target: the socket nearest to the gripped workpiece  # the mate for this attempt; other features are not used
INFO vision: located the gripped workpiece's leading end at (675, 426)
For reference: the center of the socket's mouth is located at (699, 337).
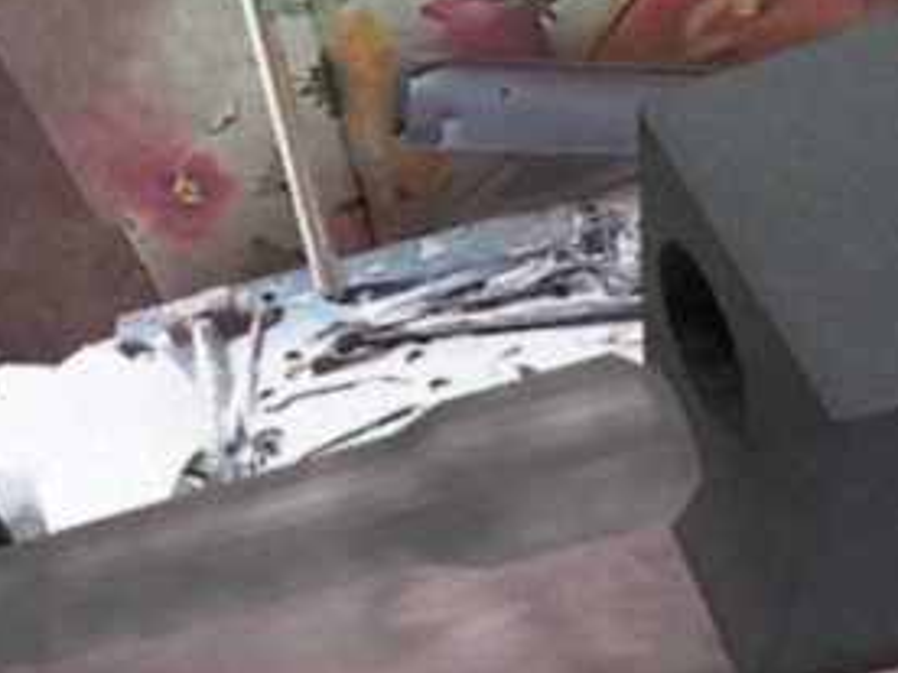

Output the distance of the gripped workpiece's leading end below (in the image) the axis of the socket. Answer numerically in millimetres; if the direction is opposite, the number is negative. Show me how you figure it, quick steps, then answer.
Leading end at (675, 426), socket at (699, 337)
Gap along the axis ≈ 4.4 mm
Pushed straight in, it lands at (729, 411)
Its miss has a component of 79.6 px down in the image
Scale that way ≈ 12.16 px/mm
Offset = 79.6 / 12.16 = 6.5 mm
Answer: 6.5
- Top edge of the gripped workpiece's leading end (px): (649, 355)
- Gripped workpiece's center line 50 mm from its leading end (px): (133, 576)
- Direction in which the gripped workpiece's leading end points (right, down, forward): [0.94, -0.30, -0.17]
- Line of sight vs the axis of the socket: 76°
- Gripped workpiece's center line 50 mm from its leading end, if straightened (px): (132, 574)
